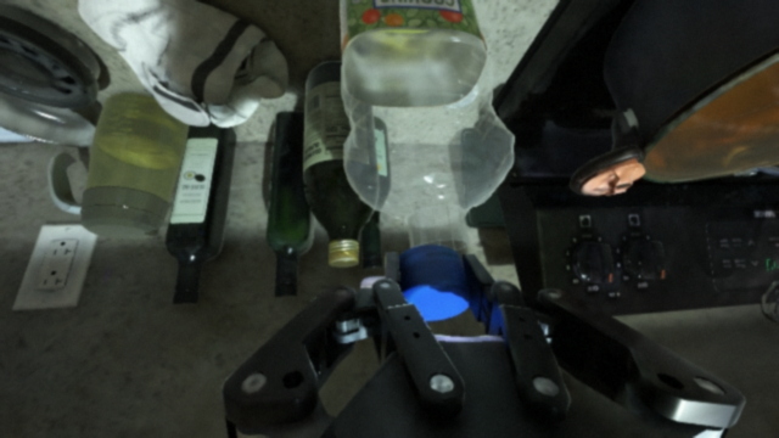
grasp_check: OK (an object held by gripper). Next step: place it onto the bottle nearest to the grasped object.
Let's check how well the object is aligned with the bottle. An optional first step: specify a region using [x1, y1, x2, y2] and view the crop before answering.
[340, 160, 510, 330]
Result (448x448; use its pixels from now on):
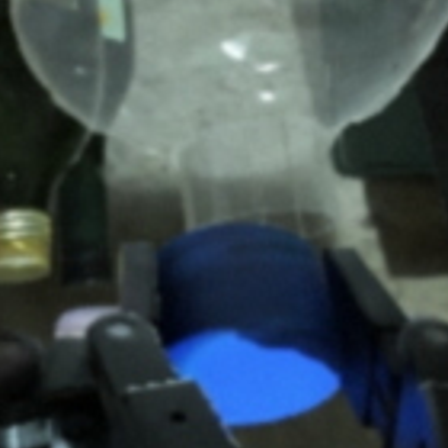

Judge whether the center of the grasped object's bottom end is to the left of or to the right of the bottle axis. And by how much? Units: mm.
8.7 mm left

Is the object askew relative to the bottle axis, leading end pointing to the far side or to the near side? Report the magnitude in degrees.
24.5° to the far side

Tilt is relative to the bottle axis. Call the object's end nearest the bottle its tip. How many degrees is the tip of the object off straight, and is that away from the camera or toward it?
24.5°, away from the camera

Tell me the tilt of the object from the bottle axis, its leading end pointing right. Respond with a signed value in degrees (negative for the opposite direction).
-0.4

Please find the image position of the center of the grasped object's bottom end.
(231, 276)

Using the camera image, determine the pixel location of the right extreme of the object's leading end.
(322, 266)

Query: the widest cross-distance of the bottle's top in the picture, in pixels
153

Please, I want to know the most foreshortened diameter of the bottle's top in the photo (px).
35

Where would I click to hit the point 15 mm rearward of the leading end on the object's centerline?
(238, 334)

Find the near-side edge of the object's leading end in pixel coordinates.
(221, 220)

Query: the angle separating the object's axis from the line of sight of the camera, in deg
55.4

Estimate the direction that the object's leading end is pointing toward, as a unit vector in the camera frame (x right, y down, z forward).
[-0.01, -0.71, 0.70]

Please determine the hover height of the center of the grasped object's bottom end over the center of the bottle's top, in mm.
10.3

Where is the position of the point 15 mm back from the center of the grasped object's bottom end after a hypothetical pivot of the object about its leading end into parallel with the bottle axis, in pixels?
(239, 343)

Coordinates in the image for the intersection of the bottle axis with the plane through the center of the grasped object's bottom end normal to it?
(268, 273)

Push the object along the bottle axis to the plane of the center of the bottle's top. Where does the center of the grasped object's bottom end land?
(225, 233)
